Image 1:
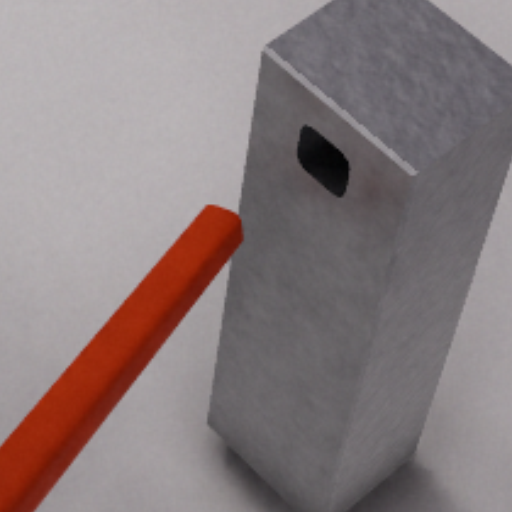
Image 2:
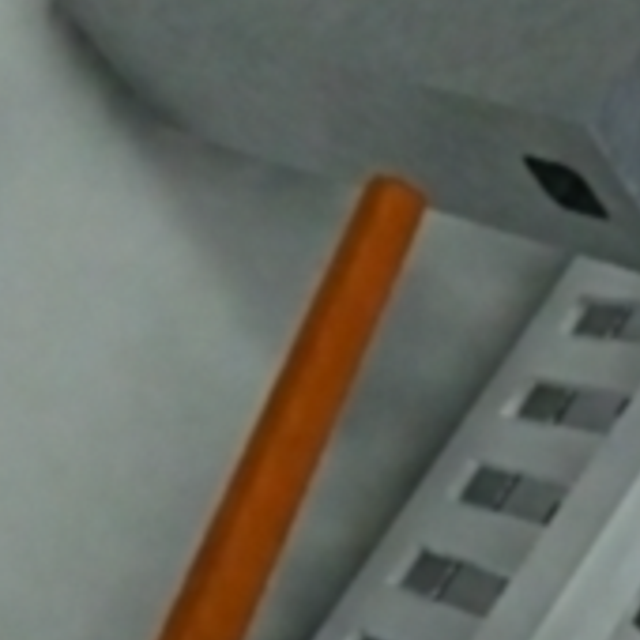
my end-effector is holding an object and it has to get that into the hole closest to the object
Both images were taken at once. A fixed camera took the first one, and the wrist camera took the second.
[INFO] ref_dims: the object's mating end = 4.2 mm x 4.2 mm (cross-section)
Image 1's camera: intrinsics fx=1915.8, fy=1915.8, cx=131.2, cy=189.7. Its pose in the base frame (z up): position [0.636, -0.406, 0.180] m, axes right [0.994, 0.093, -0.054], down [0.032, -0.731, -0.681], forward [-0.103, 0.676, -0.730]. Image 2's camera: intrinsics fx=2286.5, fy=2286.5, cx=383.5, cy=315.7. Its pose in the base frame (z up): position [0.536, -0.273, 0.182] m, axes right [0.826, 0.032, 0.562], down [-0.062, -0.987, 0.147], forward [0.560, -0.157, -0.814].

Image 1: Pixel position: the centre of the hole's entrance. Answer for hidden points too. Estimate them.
[323, 161]
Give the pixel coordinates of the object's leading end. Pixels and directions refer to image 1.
[226, 220]
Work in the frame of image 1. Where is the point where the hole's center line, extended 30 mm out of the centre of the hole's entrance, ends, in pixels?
[62, 349]
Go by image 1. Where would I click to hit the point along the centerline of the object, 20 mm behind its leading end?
[106, 369]
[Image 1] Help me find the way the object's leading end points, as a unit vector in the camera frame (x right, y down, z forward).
[0.54, -0.62, 0.57]
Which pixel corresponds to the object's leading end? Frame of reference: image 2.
[400, 185]
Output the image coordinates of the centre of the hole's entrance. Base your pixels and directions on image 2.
[565, 187]
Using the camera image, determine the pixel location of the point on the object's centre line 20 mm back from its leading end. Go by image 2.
[285, 446]
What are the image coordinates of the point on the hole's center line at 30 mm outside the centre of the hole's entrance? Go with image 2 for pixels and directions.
[309, 528]
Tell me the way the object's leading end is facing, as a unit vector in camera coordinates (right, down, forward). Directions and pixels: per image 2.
[0.40, -0.91, 0.13]
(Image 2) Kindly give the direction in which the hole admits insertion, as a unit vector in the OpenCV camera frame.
[0.59, -0.77, 0.27]
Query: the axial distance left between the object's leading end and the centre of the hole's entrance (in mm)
6
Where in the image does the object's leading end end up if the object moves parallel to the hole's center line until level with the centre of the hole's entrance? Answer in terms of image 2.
[450, 120]
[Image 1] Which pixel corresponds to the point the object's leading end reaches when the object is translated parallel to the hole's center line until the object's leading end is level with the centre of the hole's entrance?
[274, 186]
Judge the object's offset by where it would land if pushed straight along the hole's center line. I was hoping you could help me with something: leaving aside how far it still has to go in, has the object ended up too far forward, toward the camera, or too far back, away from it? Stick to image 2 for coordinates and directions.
back
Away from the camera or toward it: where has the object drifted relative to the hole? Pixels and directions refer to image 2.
Away from it
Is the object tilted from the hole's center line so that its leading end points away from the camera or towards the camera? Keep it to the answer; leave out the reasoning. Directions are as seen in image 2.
Towards
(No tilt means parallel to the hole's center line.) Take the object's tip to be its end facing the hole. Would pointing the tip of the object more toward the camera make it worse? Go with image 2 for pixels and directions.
Yes
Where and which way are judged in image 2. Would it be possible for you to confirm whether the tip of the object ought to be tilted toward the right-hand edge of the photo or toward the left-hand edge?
It ought to be tilted toward the right-hand edge.
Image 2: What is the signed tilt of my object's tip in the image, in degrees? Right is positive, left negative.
-13.7°
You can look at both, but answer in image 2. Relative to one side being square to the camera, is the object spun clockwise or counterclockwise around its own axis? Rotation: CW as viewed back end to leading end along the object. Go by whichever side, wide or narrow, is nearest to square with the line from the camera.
Clockwise
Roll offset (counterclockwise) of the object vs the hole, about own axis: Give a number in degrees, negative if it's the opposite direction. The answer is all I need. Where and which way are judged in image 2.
13.1
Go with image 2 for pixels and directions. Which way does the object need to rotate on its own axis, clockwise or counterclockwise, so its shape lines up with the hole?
Clockwise
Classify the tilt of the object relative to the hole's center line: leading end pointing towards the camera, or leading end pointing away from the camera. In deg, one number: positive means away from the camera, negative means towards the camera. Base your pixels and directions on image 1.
9.6
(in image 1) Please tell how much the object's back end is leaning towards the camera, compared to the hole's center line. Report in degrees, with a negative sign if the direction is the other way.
9.6
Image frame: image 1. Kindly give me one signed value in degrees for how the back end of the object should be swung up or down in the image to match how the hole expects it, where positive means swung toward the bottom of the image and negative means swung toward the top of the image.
-12.4°
